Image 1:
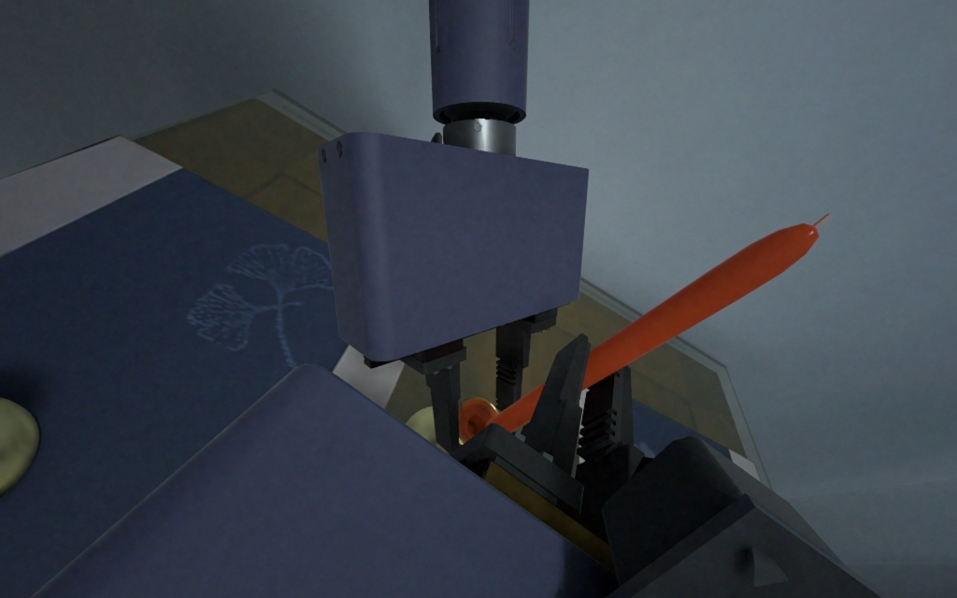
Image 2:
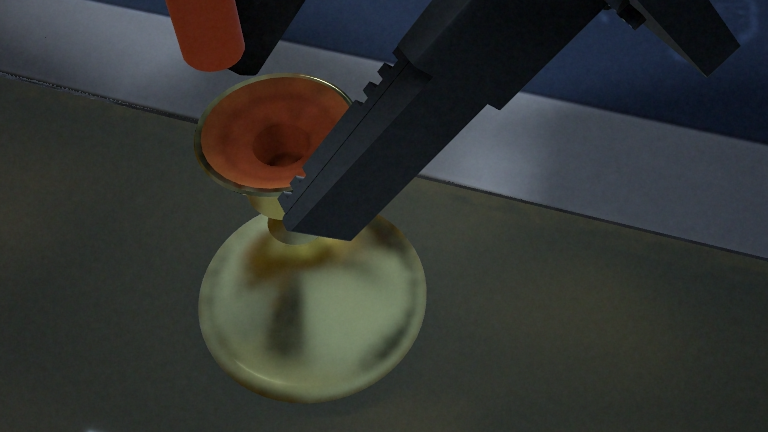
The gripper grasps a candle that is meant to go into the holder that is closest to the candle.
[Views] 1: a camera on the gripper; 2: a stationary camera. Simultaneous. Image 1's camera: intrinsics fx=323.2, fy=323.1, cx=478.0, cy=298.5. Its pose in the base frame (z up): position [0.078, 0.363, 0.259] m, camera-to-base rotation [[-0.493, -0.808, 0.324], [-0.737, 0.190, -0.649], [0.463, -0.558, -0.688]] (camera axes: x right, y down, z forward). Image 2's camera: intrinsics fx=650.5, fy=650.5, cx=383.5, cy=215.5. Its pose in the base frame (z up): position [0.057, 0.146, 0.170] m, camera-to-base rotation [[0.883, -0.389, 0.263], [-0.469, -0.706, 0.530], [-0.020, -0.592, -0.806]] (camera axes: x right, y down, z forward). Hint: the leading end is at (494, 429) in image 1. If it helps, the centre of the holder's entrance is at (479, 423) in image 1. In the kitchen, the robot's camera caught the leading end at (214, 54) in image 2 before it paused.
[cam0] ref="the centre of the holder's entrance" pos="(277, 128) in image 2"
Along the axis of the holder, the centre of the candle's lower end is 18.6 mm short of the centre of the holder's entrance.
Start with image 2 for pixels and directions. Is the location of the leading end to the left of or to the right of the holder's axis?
left
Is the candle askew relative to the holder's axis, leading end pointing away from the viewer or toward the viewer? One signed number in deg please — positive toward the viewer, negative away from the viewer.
2
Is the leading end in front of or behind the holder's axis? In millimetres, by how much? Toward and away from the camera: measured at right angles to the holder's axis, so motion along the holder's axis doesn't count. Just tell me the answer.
behind, 3.9 mm
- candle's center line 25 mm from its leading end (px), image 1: (515, 416)
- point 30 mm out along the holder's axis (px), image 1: (503, 407)
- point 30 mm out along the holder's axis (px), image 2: (251, 5)
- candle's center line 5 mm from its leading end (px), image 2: (208, 31)
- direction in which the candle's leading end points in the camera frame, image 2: [0.02, 0.63, 0.78]
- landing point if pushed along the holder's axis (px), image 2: (235, 124)
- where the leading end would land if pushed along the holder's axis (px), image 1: (479, 437)
